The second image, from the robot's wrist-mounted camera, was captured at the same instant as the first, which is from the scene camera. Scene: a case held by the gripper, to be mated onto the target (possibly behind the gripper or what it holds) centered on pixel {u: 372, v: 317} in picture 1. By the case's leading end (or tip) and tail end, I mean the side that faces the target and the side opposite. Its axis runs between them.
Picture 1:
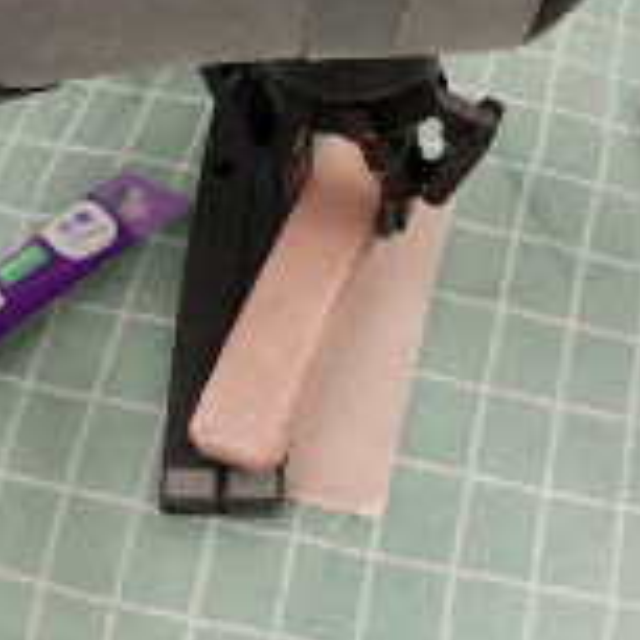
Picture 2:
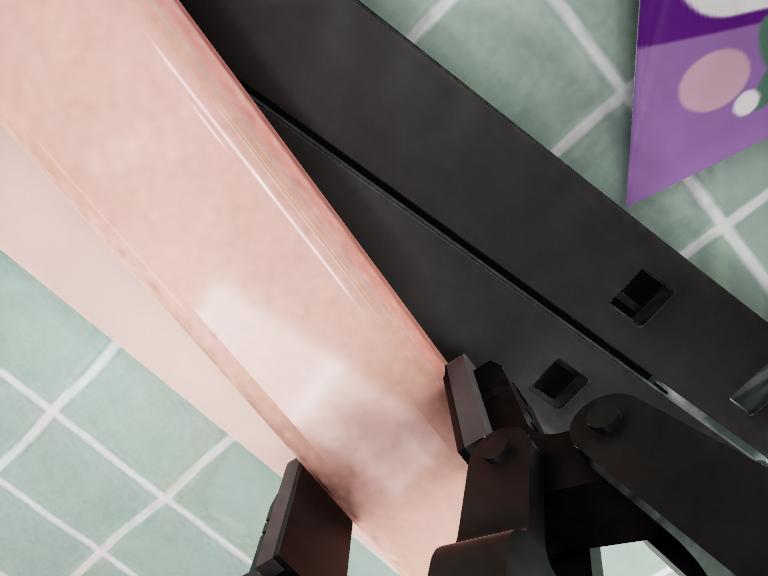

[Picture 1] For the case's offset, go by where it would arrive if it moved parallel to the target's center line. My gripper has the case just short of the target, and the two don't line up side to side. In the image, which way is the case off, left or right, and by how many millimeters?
Left, 33 mm

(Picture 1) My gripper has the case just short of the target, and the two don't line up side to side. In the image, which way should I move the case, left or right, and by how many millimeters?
Right, 33 mm

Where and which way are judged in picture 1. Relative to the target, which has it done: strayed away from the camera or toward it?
away

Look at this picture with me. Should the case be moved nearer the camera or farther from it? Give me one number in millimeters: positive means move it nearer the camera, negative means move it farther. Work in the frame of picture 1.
+10 mm

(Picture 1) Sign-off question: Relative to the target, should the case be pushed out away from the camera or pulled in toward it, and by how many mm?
In toward the camera, 10 mm

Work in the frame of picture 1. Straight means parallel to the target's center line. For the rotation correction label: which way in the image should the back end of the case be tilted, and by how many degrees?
Right, 2°

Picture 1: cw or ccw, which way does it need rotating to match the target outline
ccw

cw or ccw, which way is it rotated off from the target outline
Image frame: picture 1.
cw
